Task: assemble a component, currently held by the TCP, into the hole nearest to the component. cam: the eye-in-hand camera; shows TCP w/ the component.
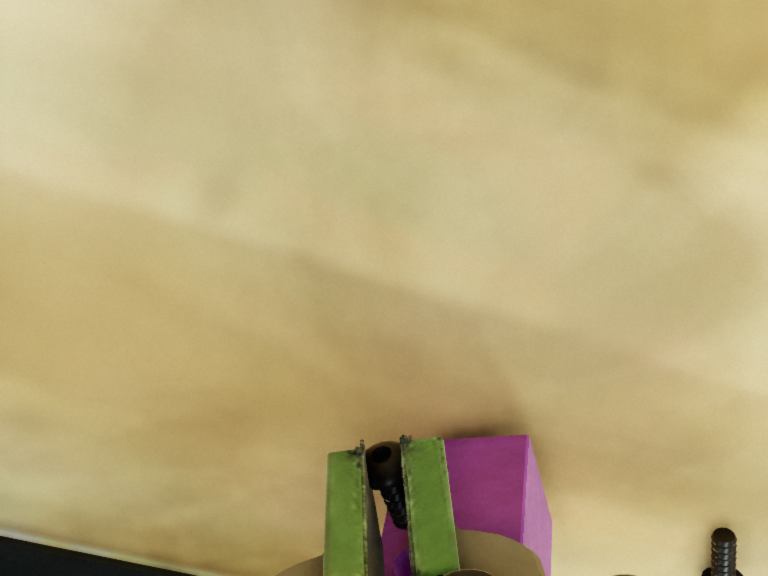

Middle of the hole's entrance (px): (411, 564)
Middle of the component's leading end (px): (408, 519)
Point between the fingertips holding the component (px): (389, 491)
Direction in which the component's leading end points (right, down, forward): [0.27, 0.77, 0.58]
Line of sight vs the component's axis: 40°
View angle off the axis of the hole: 38°
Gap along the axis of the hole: 6 mm
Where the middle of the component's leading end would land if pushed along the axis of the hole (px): (416, 538)
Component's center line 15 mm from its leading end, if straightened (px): (387, 469)
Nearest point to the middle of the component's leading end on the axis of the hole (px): (402, 545)
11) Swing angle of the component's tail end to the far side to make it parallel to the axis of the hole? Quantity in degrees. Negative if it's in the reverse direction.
1
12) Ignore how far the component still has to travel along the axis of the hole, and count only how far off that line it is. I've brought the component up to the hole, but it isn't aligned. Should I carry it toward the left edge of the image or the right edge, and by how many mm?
The left edge, 3 mm
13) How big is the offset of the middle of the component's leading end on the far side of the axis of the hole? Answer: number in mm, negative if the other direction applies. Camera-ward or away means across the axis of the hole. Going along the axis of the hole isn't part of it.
5
